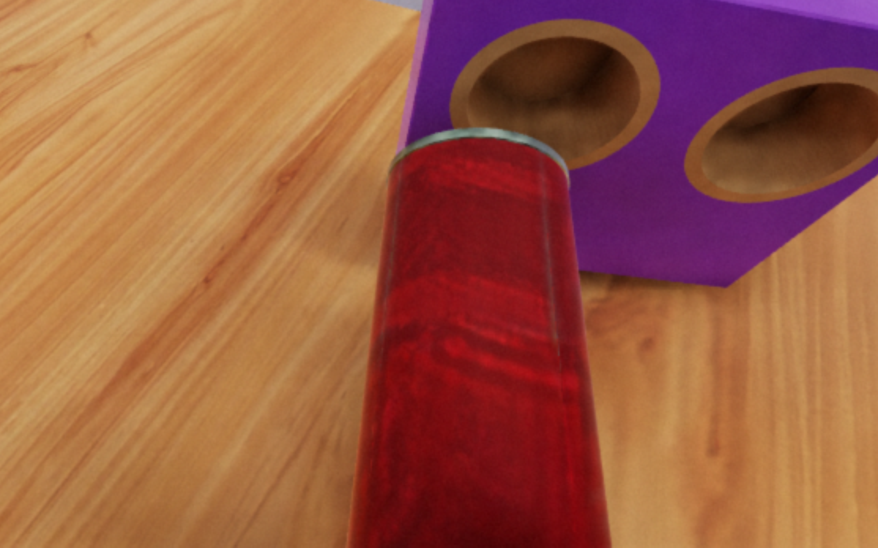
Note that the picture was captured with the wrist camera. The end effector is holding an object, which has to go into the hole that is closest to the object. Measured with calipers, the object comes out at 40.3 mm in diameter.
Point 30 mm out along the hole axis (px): (568, 206)
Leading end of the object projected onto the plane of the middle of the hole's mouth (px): (474, 117)
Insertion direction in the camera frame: [0.04, -0.76, 0.65]
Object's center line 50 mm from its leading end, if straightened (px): (483, 424)
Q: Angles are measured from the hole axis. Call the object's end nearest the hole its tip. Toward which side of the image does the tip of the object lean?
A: Right
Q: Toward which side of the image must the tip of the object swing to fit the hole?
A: Left
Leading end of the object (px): (476, 182)
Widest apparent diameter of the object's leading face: 182 px
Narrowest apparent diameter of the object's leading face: 98 px
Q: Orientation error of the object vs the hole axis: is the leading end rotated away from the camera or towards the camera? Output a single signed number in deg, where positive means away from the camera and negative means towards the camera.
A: -6.2
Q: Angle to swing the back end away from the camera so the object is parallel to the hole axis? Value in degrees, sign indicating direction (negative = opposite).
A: -6.2
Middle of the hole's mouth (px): (551, 108)
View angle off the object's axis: 57.4°
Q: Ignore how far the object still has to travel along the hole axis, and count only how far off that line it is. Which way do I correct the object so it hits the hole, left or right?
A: right
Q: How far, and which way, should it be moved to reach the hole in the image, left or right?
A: 19.0 mm right
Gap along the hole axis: 21.2 mm
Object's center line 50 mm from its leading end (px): (476, 430)
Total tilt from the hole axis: 6.5°
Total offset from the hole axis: 19.0 mm
